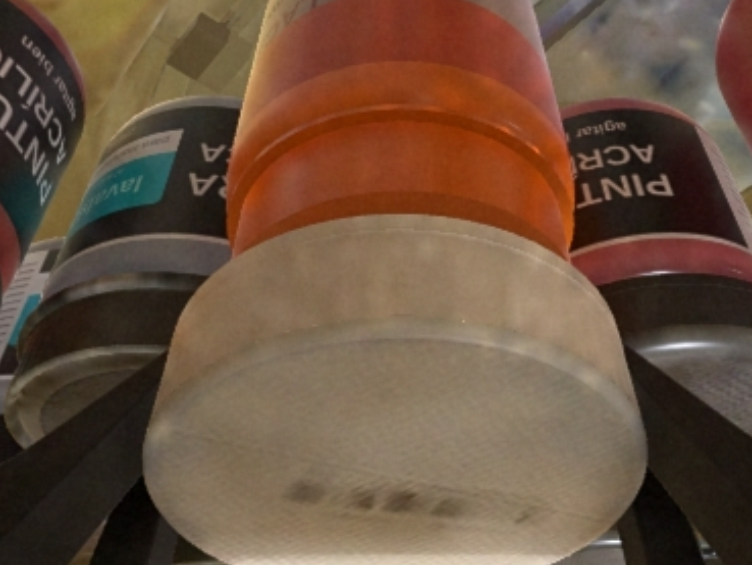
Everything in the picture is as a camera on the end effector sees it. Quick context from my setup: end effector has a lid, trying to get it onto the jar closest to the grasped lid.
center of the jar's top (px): [402, 312]
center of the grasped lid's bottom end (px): [398, 379]
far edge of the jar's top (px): [402, 400]
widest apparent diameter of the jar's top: 352 px
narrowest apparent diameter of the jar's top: 208 px
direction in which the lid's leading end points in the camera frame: [-0.03, -0.62, 0.78]
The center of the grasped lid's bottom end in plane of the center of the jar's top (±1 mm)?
no
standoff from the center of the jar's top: 1.2 cm
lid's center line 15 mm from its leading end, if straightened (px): [398, 481]
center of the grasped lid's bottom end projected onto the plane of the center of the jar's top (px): [398, 312]
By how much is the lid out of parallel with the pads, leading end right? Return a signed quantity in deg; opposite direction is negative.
0
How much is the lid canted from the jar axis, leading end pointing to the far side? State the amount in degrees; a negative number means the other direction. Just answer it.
6
